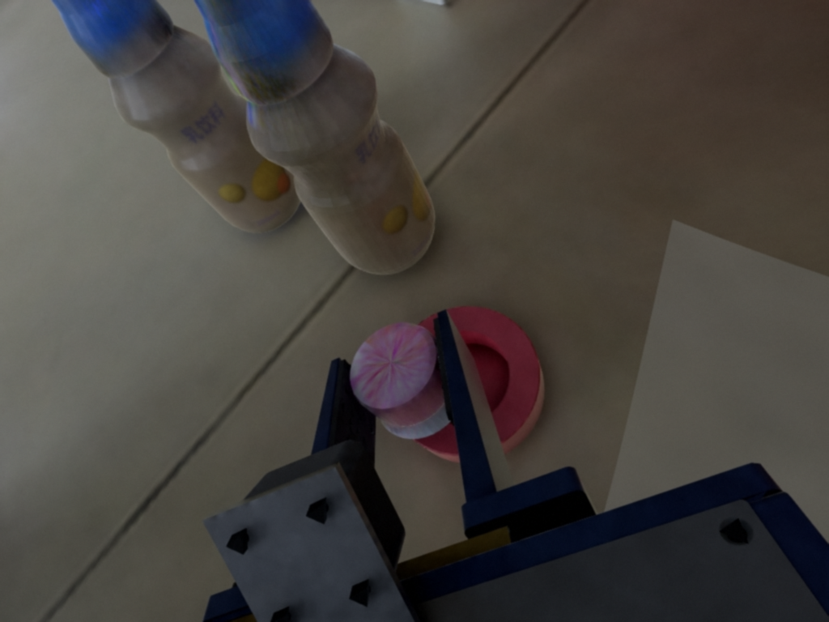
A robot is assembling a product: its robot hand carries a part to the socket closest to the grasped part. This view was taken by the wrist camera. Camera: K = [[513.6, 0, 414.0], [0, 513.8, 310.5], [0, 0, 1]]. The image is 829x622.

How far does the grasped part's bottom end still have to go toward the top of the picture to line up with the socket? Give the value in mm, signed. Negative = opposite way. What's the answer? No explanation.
10.7
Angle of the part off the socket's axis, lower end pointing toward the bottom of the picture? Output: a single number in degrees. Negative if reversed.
8
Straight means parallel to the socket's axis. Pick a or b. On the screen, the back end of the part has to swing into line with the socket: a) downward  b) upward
a
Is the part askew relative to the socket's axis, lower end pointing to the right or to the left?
right
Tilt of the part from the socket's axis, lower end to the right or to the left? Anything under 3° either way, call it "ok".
right
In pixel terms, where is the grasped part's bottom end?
(419, 391)
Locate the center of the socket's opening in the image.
(460, 375)
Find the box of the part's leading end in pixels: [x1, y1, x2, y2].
[375, 348, 465, 438]
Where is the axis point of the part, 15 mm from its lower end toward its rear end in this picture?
(403, 374)
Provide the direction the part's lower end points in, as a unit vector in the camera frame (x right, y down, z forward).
[0.41, 0.53, 0.75]
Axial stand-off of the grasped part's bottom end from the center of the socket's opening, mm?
17.5 mm
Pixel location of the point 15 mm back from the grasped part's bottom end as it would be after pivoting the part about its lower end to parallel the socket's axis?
(407, 379)
